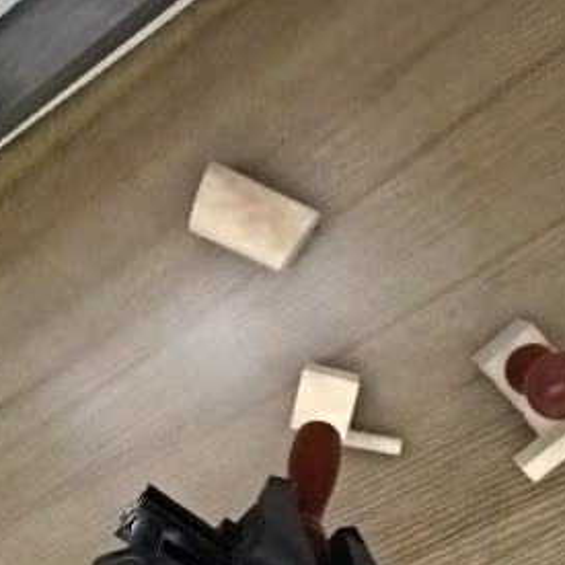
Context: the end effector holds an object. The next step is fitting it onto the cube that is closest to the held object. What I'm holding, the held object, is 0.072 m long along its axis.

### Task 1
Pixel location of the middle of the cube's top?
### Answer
(324, 406)
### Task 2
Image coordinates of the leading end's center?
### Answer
(318, 439)
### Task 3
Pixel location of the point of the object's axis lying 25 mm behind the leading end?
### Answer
(311, 476)
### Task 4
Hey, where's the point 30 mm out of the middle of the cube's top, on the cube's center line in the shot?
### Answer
(321, 421)
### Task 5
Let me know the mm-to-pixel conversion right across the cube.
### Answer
2.0
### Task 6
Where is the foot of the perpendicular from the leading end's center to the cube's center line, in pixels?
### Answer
(316, 450)
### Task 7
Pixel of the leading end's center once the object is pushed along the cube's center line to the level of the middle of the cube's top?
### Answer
(326, 398)
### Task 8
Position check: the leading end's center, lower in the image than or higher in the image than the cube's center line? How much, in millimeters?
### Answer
4.2 mm higher
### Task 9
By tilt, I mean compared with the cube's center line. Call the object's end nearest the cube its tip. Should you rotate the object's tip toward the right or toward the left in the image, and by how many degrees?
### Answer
Toward the left, 2°
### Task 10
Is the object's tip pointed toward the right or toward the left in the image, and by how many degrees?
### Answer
Toward the right, 2°
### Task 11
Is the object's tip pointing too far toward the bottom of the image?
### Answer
No
